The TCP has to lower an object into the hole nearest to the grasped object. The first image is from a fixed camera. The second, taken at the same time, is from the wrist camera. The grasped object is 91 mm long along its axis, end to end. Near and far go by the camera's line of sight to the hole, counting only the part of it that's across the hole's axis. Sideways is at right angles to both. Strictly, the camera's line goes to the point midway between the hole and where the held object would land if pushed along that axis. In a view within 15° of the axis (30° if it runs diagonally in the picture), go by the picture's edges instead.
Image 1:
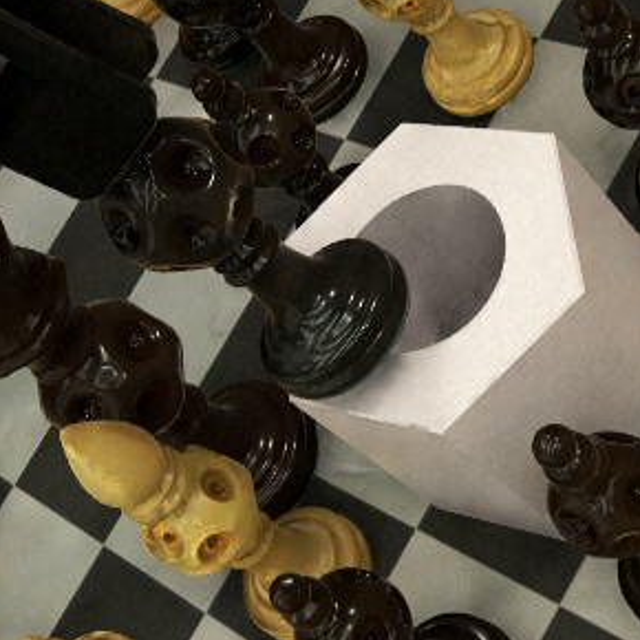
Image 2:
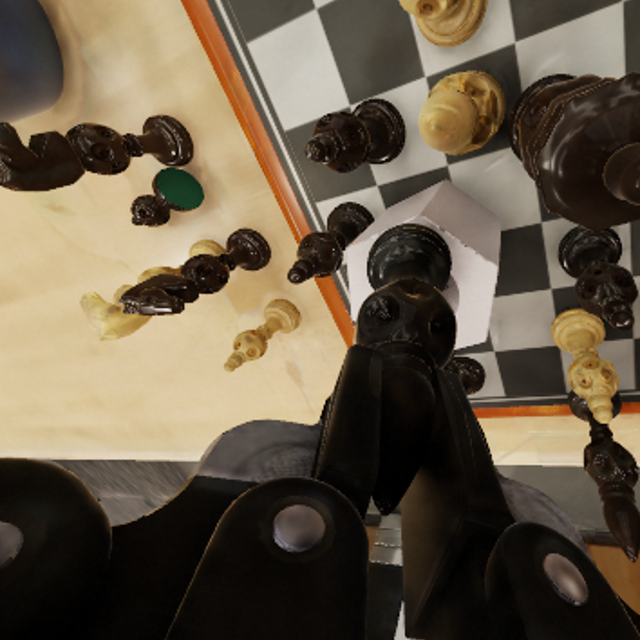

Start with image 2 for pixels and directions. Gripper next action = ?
Tilt the object's rear end 10.2 degrees left and 7.0 degrees away from the camera, pivoting on its leading end. Move the object 8.5 mm right and 15.5 mm away from the camera. Then slide it straight in.
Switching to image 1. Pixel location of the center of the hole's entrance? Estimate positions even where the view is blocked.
(418, 266)
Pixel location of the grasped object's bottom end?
(345, 328)
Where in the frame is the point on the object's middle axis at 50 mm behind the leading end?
(156, 181)
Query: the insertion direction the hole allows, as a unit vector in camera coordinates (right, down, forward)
[0.54, 0.45, 0.71]
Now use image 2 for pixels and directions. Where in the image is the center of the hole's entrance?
(417, 296)
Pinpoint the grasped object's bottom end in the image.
(410, 262)
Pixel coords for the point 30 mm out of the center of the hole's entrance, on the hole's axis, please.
(397, 340)
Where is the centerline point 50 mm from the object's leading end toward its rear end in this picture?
(404, 342)
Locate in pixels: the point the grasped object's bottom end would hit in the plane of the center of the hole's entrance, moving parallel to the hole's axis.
(413, 257)
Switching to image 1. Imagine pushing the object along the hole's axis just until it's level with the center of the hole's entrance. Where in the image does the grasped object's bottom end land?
(358, 339)
